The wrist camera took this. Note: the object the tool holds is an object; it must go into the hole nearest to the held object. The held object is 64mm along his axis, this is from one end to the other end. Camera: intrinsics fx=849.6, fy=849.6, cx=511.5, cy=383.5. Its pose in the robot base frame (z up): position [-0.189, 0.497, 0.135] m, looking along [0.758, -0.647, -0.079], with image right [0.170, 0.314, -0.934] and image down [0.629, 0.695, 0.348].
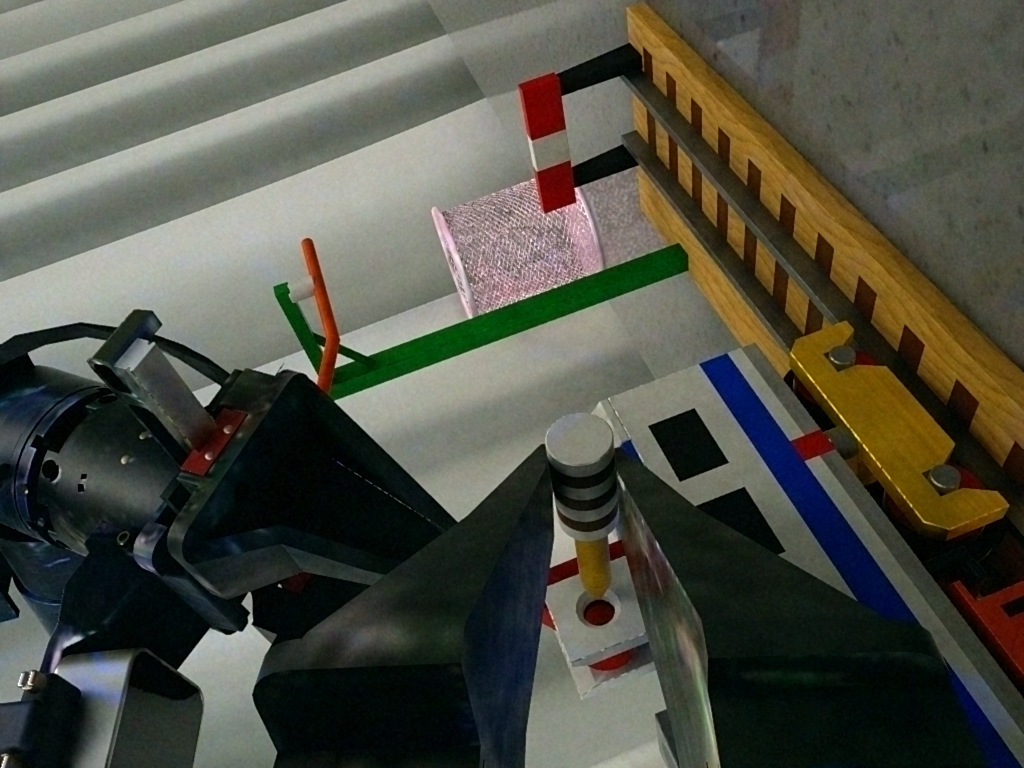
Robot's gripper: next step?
Swing the object's tail end 3 degrees towards the camera, pivoting on its leading end. Move the object 0.0006 m left and 0.0026 m towards the camera. Then slide it straight in.
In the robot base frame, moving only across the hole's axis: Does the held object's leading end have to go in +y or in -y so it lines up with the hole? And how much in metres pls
+y, 0.0024 m
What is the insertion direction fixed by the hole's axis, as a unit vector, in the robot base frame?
[1.00, 0.00, 0.02]
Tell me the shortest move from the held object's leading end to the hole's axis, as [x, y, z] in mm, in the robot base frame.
[0.0, 2.4, 1.2]
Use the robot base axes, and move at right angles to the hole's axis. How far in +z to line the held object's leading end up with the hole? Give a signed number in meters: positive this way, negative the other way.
+0.0012
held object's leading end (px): [597, 593]
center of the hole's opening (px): [597, 608]
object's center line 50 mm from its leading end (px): [583, 477]
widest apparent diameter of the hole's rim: 39 px
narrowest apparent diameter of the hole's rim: 36 px
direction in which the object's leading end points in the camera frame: [0.13, 0.68, 0.72]
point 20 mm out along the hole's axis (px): [591, 571]
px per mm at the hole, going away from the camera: 3.6
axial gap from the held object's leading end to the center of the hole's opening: 0.0026 m
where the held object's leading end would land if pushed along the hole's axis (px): [598, 598]
